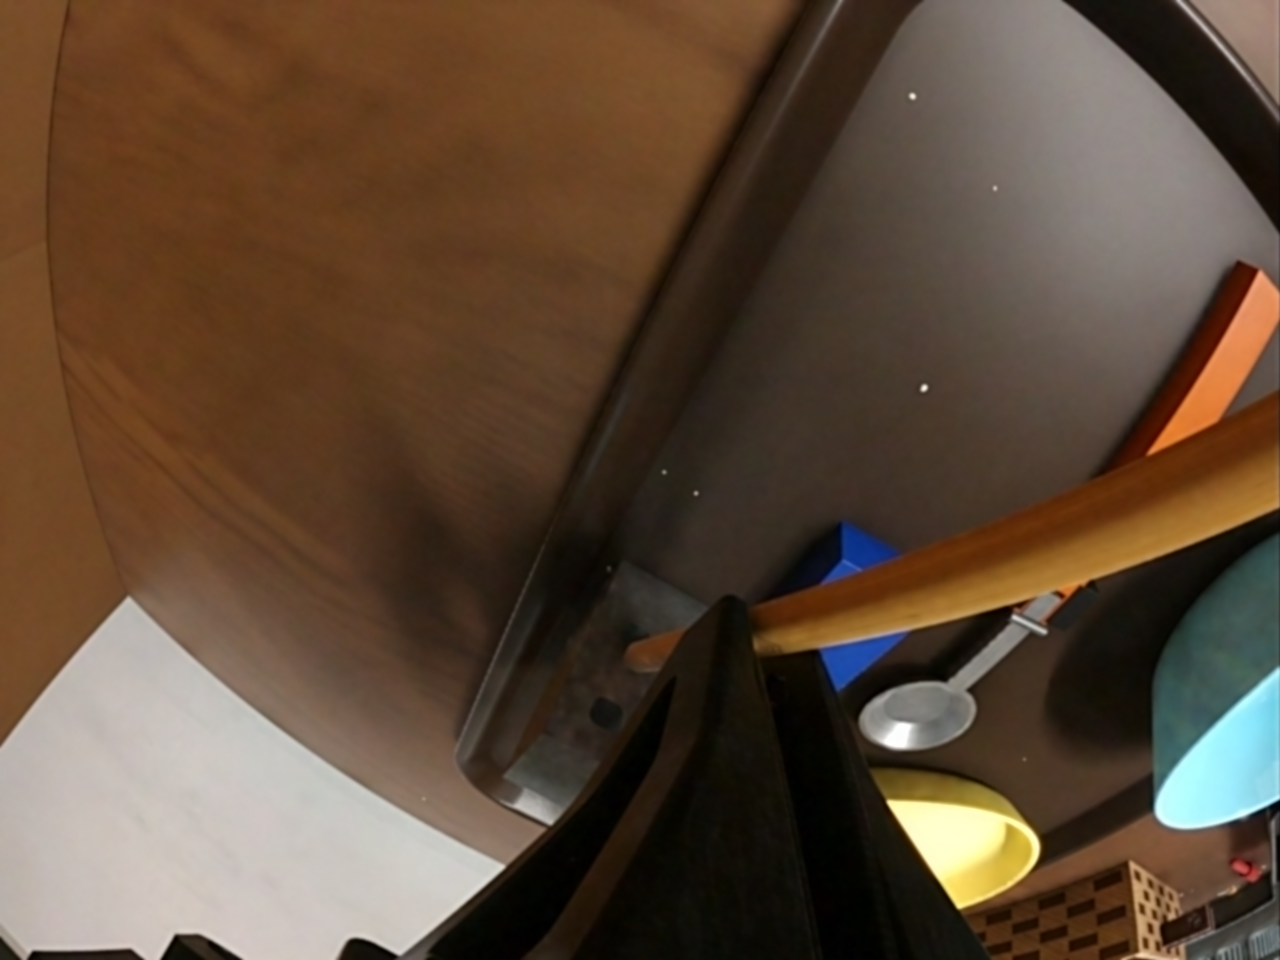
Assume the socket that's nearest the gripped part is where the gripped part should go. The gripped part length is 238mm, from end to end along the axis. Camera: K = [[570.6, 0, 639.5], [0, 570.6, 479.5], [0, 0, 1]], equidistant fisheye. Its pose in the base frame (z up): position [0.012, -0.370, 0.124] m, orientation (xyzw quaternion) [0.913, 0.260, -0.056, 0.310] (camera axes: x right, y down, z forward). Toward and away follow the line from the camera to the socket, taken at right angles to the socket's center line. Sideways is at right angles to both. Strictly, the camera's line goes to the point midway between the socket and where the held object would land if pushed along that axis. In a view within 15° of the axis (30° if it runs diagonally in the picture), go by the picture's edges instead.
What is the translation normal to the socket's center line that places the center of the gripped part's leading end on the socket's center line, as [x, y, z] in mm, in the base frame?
[-1.6, 0.0, -7.8]
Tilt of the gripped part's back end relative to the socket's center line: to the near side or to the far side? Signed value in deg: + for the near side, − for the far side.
25
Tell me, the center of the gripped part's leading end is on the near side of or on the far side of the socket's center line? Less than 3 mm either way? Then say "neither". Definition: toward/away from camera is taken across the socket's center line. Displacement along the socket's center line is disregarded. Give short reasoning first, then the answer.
Leading end at (636, 657), socket at (635, 637)
Gap along the axis ≈ 2.2 mm
Pushed straight in, it lands at (632, 661)
Its miss has a component of 20.3 px to the near side
Scale that way ≈ 2.92 px/mm
Offset = 20.3 / 2.92 = 7.0 mm
Final answer: Near side
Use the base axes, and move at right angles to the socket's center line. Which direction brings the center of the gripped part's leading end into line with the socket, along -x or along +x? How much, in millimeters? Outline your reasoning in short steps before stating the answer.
Move right ≈ -3.9 mm, along [0.95, 0.01, 0.30]
Move to the far side ≈ 7.0 mm, along [0.30, 0.00, -0.95]
x: -3.9 × 0.95 + 7.0 × 0.3 = -1.6 mm
Final answer: -x, 1.6 mm
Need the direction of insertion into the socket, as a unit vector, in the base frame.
[0.01, -1.00, 0.00]
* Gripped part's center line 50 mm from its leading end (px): (719, 640)
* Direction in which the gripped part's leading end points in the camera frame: [-0.29, 0.35, 0.89]
